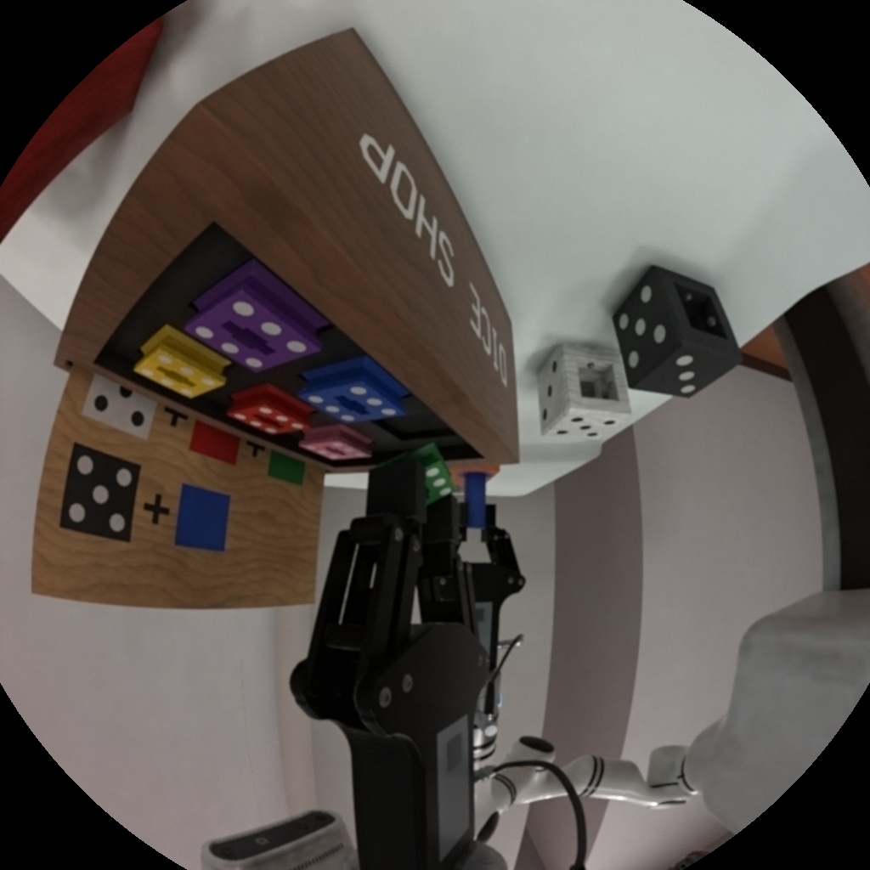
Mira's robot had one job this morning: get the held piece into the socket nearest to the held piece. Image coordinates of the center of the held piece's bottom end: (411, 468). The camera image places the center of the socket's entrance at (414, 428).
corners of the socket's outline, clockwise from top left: (367, 420), (431, 411), (458, 435), (401, 440)
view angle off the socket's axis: 70°
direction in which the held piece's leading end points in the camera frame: [-0.31, -0.72, 0.62]
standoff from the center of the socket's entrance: 1.8 cm
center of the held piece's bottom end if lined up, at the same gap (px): (412, 471)
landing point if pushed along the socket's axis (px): (413, 424)
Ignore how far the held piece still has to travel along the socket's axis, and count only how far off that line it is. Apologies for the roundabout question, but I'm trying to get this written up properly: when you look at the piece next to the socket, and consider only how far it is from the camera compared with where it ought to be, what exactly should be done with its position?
Move it farther from the camera
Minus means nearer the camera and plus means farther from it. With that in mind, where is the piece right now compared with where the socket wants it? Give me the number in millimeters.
-4 mm
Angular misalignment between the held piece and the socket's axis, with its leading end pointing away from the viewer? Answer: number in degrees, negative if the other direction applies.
24
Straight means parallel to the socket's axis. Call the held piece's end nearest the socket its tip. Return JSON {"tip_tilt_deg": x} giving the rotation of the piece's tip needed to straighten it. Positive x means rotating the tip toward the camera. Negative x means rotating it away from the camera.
{"tip_tilt_deg": 24}
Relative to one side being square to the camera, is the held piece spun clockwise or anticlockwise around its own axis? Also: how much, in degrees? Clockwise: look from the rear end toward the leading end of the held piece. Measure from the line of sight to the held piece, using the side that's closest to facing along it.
10° anticlockwise
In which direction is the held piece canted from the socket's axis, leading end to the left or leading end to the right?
left
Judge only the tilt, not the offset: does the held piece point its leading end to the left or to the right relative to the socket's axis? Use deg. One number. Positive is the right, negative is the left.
-19
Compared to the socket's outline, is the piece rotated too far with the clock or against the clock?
with
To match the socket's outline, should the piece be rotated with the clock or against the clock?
against
